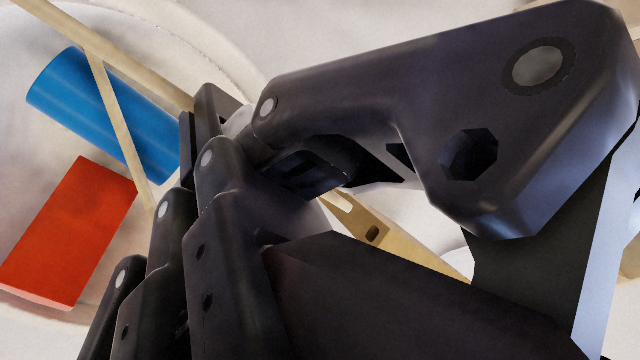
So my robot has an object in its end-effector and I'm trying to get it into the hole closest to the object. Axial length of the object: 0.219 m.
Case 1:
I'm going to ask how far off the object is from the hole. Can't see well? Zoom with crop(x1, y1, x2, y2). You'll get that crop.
crop(300, 180, 400, 280)
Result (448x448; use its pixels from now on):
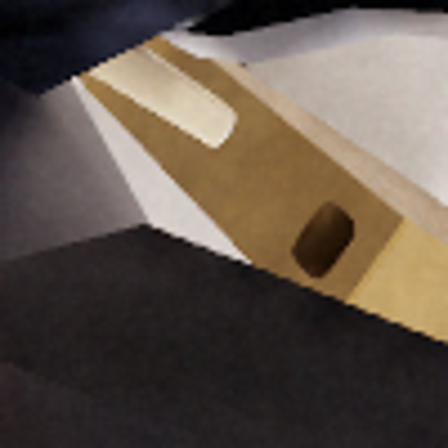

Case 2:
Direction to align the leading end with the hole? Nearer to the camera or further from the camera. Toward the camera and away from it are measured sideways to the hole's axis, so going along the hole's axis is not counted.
further

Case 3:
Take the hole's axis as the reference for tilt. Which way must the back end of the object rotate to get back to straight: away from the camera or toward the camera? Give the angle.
Away from the camera, 8°

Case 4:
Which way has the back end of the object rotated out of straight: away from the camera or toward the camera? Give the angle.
Toward the camera, 8°

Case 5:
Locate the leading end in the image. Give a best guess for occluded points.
(215, 122)

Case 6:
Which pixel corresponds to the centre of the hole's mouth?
(323, 240)

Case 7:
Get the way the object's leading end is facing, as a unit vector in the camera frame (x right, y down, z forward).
[0.71, 0.47, 0.51]

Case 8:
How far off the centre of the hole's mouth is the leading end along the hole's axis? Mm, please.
17 mm

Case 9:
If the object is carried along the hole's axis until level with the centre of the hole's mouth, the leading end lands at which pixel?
(357, 215)
